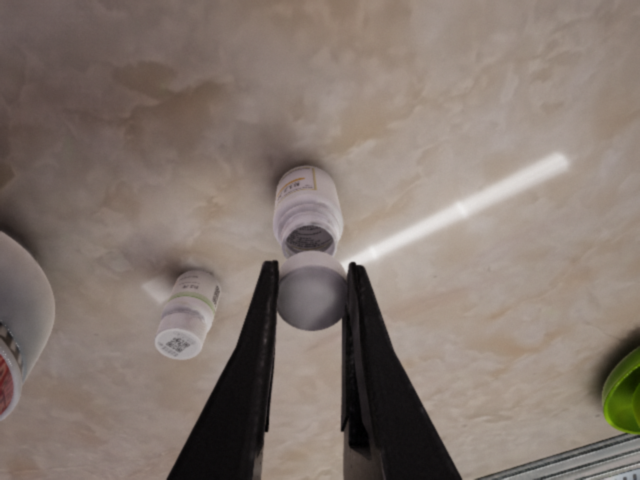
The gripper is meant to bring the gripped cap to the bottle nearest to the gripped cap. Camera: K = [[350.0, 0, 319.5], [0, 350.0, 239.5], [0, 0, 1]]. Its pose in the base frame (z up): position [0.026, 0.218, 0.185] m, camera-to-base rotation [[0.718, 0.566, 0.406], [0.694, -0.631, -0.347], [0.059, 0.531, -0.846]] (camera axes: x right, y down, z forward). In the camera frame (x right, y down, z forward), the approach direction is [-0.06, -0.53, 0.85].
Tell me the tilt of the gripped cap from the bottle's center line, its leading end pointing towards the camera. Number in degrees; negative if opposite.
-10.3
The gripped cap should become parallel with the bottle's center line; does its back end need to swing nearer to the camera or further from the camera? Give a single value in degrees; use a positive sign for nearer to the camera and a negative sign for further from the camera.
-10.3
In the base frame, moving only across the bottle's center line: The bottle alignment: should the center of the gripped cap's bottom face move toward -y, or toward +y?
+y
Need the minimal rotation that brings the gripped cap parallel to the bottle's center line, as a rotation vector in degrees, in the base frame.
[7, 7, 0]
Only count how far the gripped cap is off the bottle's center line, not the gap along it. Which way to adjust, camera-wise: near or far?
Near.
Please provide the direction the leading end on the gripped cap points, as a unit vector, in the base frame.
[0.13, -0.12, -0.98]
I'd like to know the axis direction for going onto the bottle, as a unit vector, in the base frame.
[0.00, 0.00, -1.00]
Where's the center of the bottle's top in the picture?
(309, 247)
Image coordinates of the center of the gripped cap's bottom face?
(311, 283)
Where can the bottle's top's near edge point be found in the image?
(308, 222)
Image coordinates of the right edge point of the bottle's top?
(337, 245)
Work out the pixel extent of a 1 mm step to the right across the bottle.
2.3
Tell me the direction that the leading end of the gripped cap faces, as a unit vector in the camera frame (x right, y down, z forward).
[-0.05, -0.37, 0.93]
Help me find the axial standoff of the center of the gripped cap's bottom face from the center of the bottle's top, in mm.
18.2 mm
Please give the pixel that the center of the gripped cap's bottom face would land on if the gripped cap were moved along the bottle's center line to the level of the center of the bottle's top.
(310, 257)
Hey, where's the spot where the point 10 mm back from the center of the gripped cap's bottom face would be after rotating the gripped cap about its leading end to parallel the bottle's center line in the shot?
(312, 299)
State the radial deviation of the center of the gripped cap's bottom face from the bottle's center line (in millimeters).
5.3 mm
